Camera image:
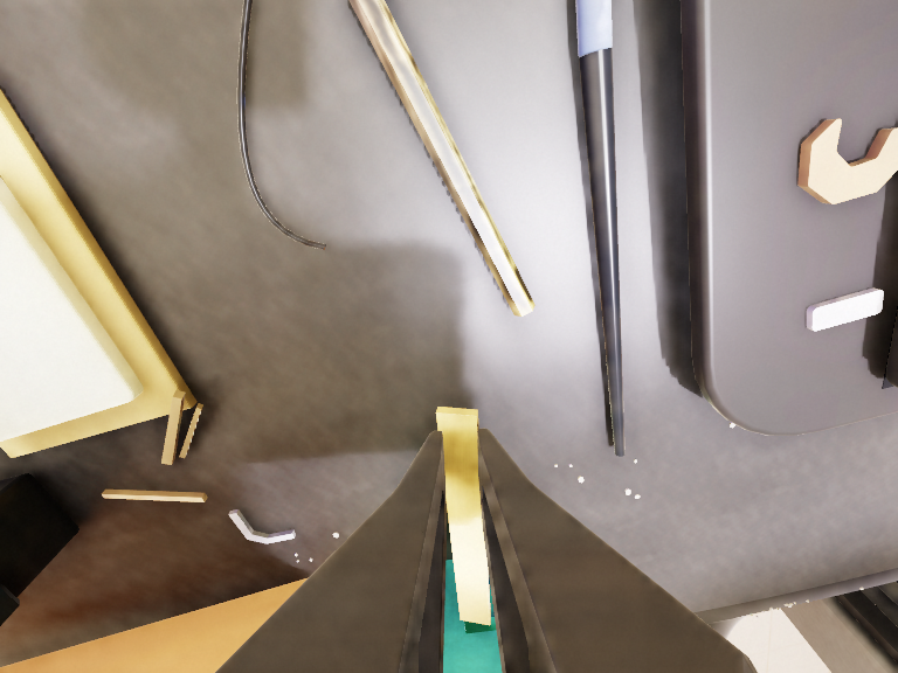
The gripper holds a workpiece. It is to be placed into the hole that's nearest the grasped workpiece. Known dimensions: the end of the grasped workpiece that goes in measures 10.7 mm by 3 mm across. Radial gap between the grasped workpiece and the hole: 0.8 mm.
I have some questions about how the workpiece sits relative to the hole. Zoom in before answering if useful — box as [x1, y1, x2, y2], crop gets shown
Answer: [410, 510, 540, 640]
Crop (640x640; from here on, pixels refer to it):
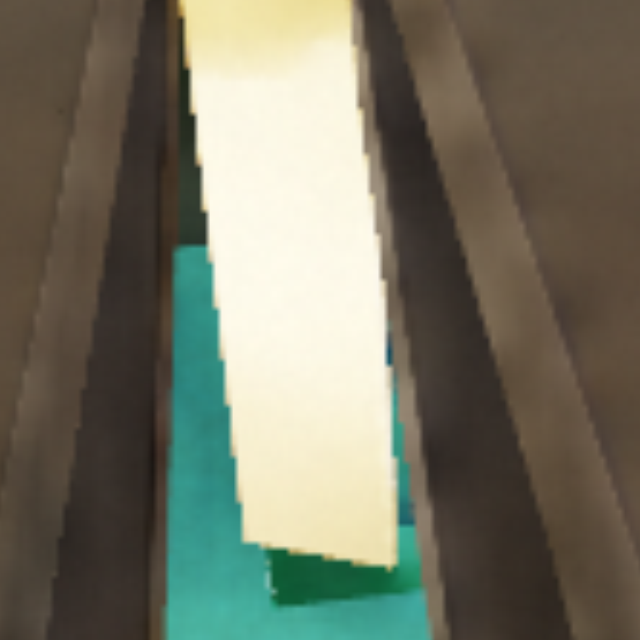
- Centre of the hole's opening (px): (352, 565)
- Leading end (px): (321, 536)
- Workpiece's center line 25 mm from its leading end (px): (302, 299)
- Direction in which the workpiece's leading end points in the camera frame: [0.08, 0.91, 0.40]
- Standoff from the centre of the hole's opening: 6 mm
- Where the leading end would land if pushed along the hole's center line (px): (327, 589)
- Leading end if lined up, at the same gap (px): (347, 512)
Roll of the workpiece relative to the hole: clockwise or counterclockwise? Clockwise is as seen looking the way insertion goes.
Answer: Clockwise
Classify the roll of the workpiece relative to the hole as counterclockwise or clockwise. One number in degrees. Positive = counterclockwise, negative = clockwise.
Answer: -13.7
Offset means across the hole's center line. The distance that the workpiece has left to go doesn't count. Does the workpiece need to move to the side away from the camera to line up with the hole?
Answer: Yes
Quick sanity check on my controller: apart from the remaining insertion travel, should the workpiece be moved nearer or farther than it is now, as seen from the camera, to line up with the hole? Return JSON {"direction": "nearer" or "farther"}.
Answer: {"direction": "farther"}
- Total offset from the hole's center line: 3 mm
